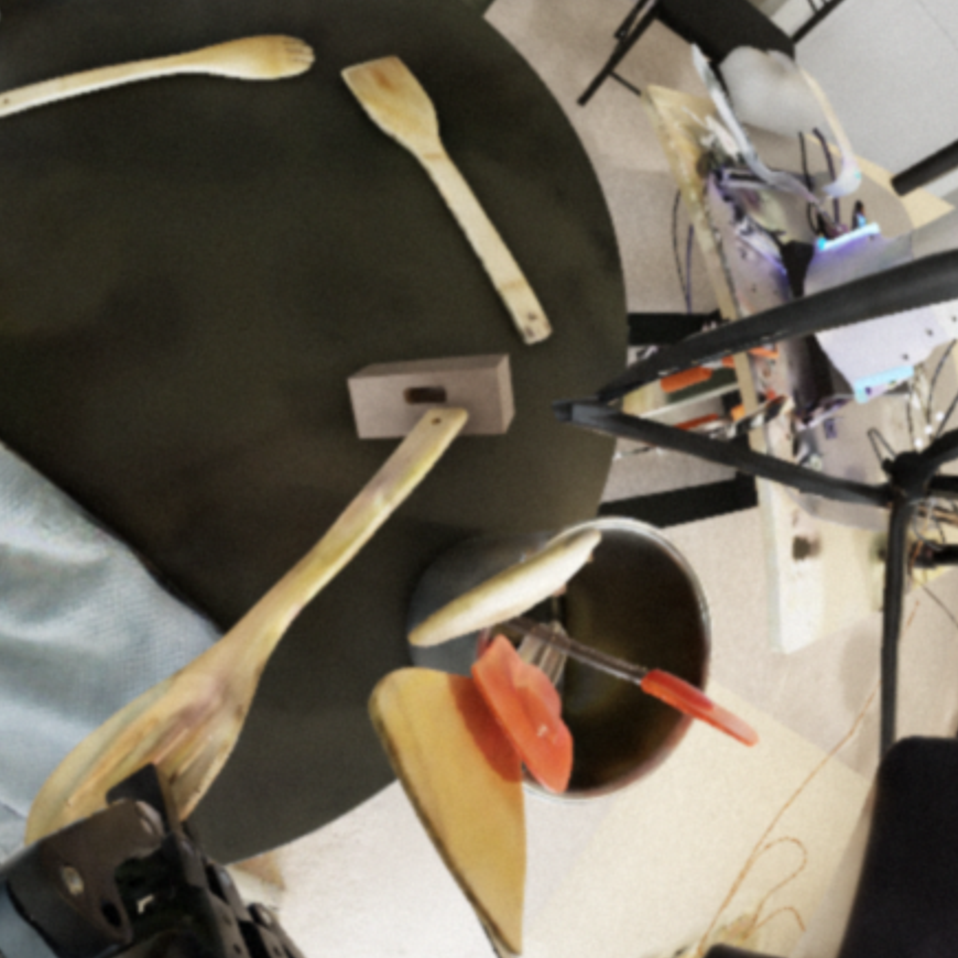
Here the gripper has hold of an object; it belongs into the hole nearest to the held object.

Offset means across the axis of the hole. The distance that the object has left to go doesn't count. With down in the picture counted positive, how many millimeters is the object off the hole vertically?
6.2 mm

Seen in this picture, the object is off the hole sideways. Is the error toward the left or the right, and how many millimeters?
Toward the right, 17.2 mm

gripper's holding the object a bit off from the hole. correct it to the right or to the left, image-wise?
to the left

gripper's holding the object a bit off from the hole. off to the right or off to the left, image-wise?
to the right

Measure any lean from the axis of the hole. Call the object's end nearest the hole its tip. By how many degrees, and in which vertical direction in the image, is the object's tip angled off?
12° up

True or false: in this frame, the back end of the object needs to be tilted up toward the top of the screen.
True

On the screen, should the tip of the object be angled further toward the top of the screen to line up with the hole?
No

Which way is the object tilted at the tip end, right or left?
Right
